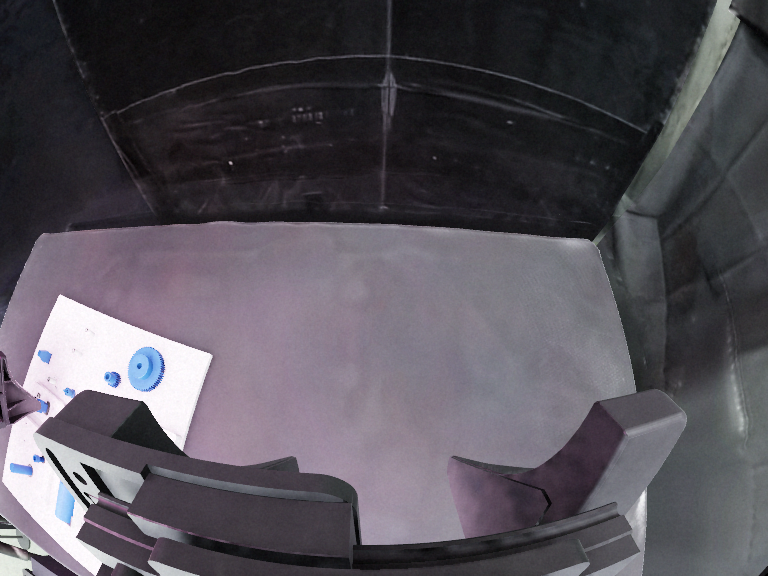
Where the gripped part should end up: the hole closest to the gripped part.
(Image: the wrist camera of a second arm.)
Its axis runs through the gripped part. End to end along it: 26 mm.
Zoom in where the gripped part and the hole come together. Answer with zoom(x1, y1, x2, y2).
zoom(20, 370, 120, 470)
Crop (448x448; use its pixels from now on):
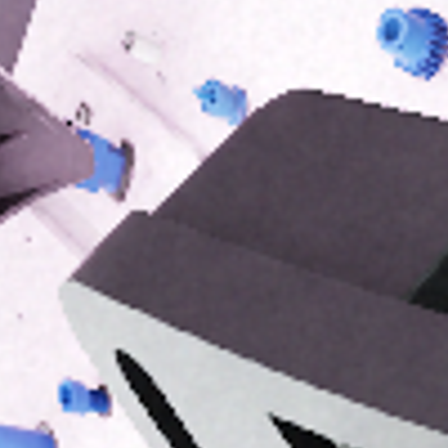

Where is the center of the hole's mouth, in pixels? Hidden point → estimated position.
[123, 171]

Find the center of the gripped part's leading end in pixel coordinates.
[117, 169]

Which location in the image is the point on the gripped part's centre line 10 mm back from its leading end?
[97, 162]

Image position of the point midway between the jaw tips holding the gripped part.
[83, 150]

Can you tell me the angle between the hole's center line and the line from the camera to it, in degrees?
54.2 degrees

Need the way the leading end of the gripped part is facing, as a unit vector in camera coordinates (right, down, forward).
[-0.03, 0.50, 0.87]

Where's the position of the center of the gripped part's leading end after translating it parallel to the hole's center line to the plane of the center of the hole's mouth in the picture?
[122, 171]

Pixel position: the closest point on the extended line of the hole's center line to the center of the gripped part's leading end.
[117, 169]

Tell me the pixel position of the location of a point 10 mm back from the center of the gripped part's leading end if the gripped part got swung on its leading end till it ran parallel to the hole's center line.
[97, 162]

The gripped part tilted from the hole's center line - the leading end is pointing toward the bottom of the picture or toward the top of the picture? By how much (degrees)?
Hard to tell from this view: probably between 22.0 degrees up and 7.0 degrees down. I'd look again from closer, or from another side.

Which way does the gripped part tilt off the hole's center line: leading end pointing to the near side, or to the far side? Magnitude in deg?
Unclear from this view: probably between 13.0 degrees to the near side and 16.0 degrees to the far side. A closer look or another angle would help.

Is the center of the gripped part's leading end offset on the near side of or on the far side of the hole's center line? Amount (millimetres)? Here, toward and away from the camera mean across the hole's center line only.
Can't tell exactly from this view: probably between 4 mm to the near side and 9 mm to the far side. A closer look or another angle would help.
